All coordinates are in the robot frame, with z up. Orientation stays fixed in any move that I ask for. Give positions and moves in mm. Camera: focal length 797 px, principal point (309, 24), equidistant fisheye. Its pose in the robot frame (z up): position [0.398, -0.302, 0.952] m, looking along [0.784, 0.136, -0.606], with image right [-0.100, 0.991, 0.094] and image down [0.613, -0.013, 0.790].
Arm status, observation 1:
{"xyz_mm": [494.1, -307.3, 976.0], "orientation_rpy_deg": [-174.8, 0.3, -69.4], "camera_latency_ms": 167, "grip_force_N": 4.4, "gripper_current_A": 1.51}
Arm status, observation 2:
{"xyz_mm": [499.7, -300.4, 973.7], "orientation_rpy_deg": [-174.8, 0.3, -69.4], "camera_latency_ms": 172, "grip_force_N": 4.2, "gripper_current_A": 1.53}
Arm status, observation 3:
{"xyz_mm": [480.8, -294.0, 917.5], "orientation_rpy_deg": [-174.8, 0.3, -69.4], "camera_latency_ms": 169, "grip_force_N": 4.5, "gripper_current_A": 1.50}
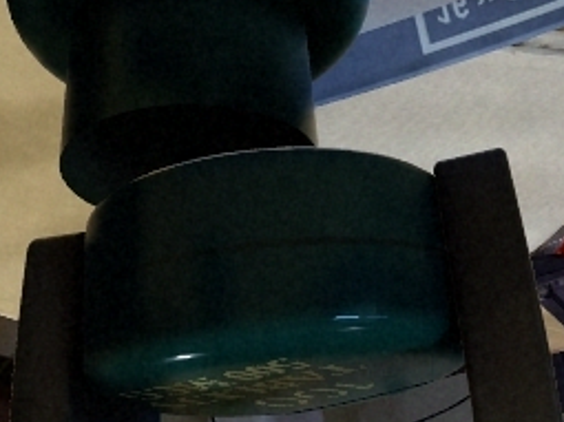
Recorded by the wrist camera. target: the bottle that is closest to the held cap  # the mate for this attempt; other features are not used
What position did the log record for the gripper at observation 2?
[499.7, -300.4, 973.7]
